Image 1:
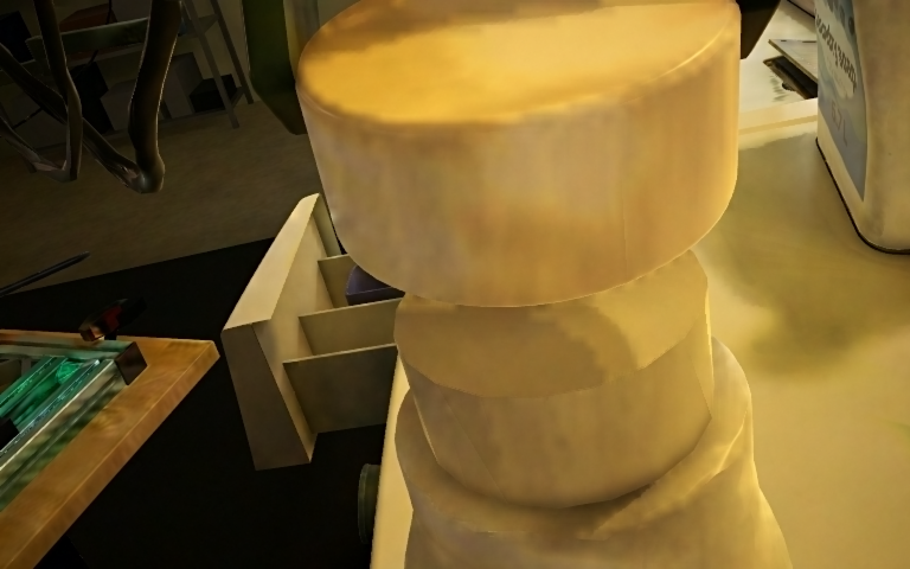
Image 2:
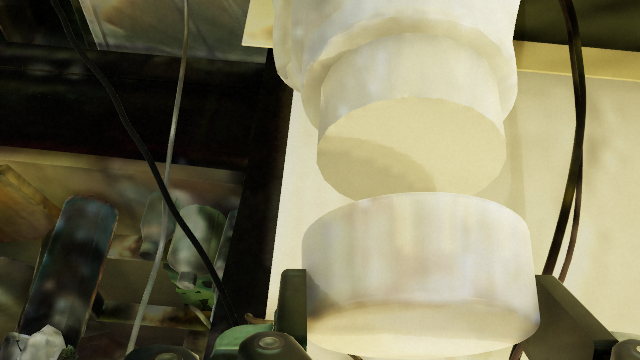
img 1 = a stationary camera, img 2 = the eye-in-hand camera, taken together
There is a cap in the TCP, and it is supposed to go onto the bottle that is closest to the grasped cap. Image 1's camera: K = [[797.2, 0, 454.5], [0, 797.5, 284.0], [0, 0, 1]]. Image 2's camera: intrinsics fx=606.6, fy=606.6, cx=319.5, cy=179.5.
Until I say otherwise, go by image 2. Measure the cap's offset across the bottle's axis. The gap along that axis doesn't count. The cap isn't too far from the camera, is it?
Yes, it is.

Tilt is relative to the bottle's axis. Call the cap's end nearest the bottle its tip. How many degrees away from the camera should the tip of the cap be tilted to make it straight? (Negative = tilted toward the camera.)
7°

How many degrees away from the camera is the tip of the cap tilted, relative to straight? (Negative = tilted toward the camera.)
-7°
